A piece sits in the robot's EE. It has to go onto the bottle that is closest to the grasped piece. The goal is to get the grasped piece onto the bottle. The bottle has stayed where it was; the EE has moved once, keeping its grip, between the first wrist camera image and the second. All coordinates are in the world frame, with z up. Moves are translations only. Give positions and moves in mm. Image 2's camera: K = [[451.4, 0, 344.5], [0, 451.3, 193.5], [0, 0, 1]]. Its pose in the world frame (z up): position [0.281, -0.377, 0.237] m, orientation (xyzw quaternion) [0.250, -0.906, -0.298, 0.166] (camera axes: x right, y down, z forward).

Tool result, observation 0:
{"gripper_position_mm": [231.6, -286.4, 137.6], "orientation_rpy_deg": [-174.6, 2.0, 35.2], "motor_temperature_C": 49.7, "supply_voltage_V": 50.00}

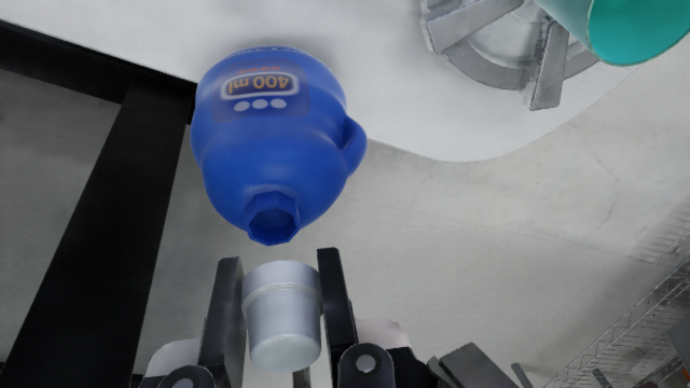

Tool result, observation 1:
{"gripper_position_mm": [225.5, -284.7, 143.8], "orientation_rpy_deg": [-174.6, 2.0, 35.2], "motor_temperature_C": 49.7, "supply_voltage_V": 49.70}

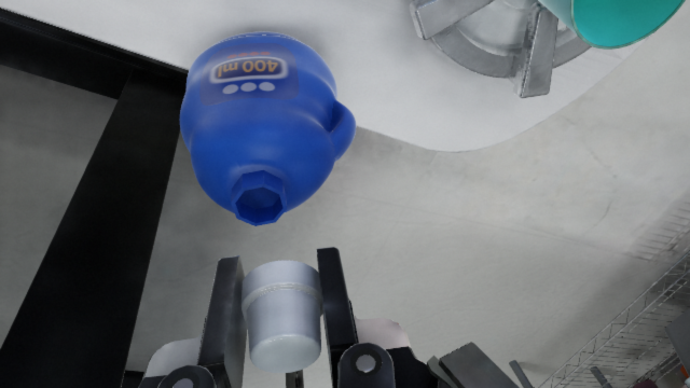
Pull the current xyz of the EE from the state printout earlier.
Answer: [225.5, -284.7, 143.8]
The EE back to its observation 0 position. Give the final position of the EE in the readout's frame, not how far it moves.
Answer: [231.6, -286.4, 137.6]
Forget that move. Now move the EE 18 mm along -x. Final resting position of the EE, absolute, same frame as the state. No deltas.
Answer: [207.5, -284.7, 143.8]
